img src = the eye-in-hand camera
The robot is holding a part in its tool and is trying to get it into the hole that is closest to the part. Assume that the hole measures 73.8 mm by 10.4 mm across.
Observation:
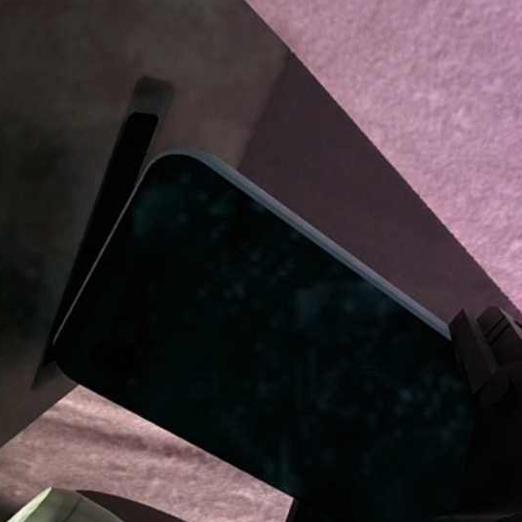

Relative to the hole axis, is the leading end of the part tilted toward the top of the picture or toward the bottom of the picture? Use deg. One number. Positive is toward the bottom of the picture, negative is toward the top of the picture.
-6
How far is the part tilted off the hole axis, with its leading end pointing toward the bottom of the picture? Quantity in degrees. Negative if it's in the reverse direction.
-6
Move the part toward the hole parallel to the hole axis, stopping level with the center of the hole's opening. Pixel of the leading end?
[92, 248]
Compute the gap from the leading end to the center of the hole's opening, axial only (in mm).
3.2 mm
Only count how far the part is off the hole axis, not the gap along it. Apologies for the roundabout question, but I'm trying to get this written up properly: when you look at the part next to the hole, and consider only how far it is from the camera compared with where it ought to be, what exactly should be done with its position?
Move it farther from the camera
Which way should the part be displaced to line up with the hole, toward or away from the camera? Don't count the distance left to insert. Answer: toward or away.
away
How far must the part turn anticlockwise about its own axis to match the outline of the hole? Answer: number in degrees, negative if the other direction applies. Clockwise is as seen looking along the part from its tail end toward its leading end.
+2
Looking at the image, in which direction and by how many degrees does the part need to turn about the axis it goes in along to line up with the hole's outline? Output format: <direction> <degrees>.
counterclockwise 2
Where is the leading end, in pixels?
[106, 255]
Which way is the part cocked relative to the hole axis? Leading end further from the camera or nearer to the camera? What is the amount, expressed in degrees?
0°
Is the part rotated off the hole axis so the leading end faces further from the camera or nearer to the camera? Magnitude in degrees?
0°
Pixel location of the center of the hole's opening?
[96, 251]
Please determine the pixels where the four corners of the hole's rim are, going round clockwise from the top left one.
[129, 111], [160, 115], [73, 348], [39, 370]
